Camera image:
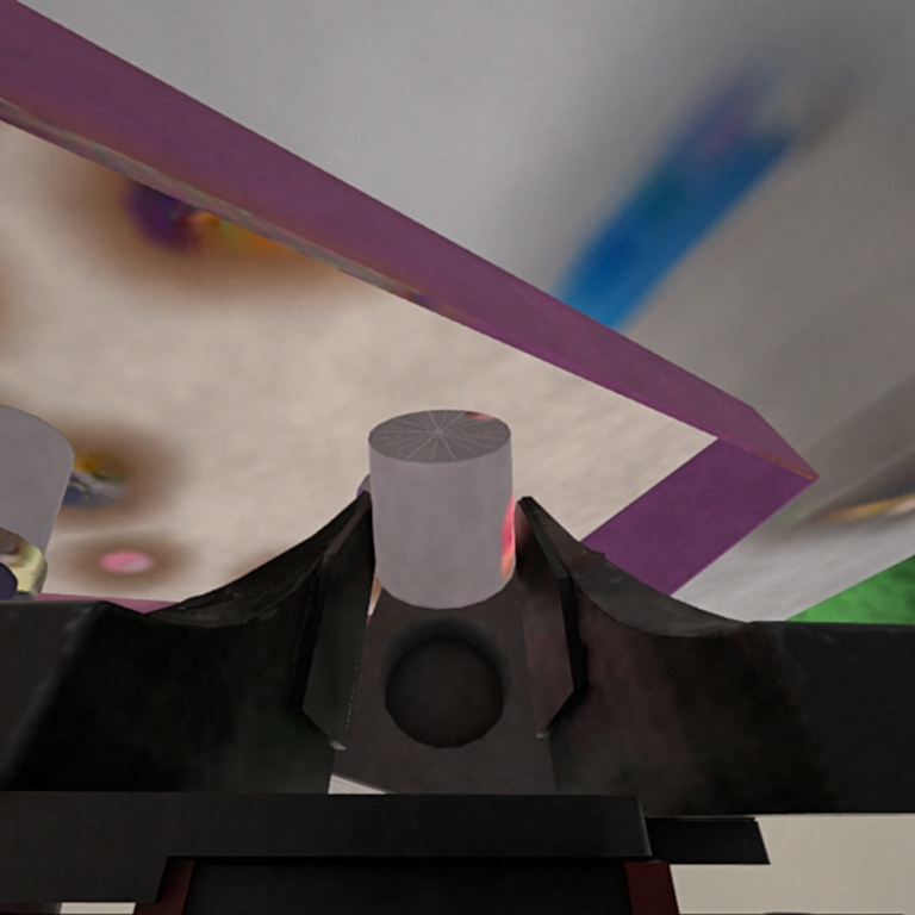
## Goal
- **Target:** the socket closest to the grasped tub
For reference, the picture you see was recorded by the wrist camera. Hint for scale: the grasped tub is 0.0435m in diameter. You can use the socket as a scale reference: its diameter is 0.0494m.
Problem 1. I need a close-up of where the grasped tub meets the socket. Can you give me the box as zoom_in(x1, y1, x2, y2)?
zoom_in(250, 390, 700, 840)
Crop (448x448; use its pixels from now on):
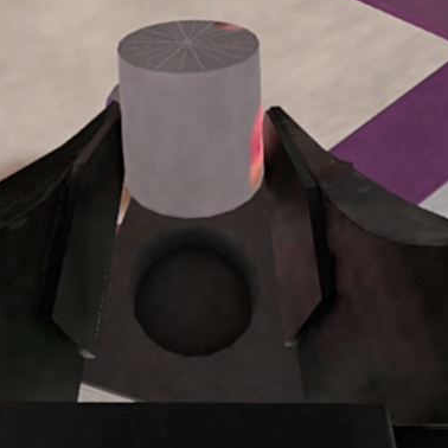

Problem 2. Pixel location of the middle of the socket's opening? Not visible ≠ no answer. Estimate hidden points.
(194, 282)

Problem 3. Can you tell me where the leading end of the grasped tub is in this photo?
(194, 170)

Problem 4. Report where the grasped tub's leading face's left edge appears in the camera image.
(126, 170)

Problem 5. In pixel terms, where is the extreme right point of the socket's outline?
(260, 286)

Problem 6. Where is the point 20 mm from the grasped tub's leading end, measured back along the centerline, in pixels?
(191, 115)

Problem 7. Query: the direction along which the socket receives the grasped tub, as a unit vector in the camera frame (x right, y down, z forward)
[-0.05, 0.68, 0.73]

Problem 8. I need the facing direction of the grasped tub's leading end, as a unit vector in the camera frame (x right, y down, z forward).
[0.03, 0.91, 0.41]

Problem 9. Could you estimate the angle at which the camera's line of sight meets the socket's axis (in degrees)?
19

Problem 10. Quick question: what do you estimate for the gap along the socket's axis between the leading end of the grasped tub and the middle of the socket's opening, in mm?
54.2

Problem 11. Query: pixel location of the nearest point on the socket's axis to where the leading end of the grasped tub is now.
(200, 217)

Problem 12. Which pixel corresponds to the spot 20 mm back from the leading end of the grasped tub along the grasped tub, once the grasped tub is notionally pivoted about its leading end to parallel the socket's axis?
(196, 134)

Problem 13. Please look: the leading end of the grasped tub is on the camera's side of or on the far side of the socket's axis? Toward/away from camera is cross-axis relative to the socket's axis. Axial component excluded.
Far side

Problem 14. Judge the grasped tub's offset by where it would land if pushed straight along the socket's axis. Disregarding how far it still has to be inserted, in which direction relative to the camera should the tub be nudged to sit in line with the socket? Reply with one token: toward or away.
toward

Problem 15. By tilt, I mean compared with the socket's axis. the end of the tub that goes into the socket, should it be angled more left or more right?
left

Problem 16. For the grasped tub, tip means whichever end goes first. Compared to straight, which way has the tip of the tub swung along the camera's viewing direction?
Toward the camera

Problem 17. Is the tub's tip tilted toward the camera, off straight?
Yes.
